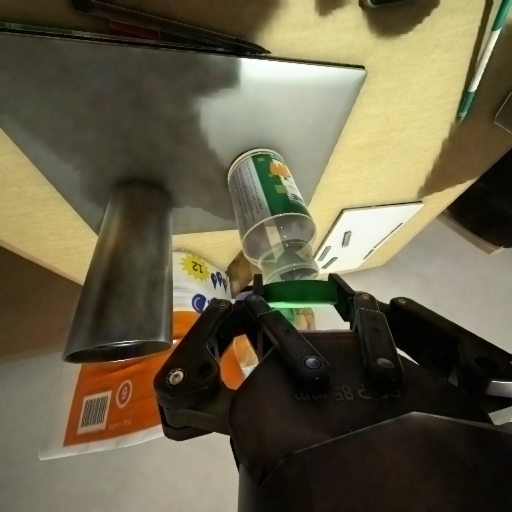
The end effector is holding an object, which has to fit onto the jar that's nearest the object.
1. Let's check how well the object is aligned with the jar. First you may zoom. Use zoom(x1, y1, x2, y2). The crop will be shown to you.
zoom(230, 170, 370, 310)
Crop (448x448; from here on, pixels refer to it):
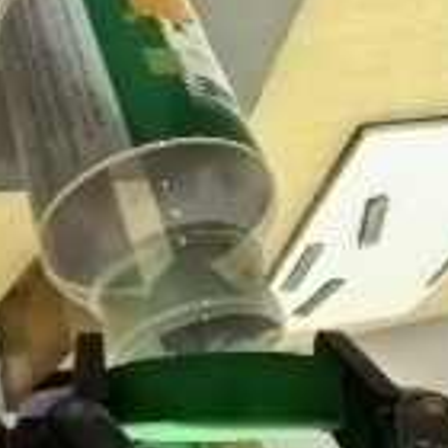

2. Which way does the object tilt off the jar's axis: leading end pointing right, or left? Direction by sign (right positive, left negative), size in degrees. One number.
14

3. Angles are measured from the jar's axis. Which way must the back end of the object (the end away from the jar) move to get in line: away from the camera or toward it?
Toward it

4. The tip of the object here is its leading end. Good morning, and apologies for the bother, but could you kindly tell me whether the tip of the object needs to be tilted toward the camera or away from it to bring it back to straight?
Away

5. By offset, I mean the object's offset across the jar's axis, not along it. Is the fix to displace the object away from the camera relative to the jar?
Yes

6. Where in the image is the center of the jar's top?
(200, 356)

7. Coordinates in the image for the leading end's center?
(214, 375)

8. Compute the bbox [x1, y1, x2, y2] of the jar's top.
[114, 311, 286, 392]

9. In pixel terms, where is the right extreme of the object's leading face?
(340, 369)

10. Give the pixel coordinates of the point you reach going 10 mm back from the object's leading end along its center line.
(218, 416)

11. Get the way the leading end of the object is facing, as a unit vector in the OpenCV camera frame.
[-0.01, -0.95, 0.32]

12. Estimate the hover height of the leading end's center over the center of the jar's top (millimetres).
15

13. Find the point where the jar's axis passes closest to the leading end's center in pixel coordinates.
(216, 403)

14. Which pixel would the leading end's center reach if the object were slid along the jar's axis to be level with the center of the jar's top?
(197, 324)

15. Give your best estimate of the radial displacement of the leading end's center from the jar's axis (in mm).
23
